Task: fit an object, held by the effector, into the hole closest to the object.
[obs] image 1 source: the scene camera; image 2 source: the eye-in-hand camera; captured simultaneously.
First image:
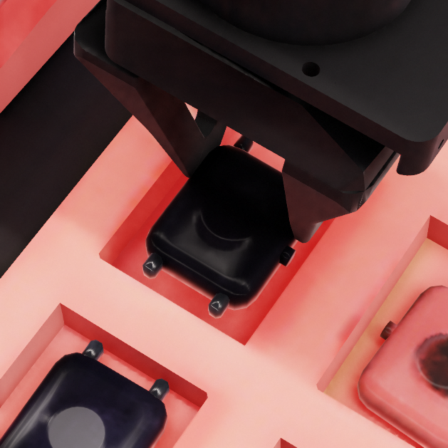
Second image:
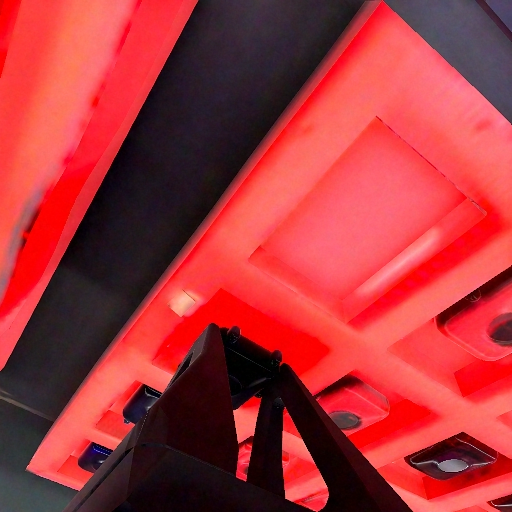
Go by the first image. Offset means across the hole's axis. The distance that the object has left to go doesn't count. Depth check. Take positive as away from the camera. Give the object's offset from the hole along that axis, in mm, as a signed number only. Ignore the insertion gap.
-5.2
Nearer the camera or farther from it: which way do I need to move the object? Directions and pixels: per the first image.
Farther from it.
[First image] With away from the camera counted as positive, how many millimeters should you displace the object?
5.2 mm
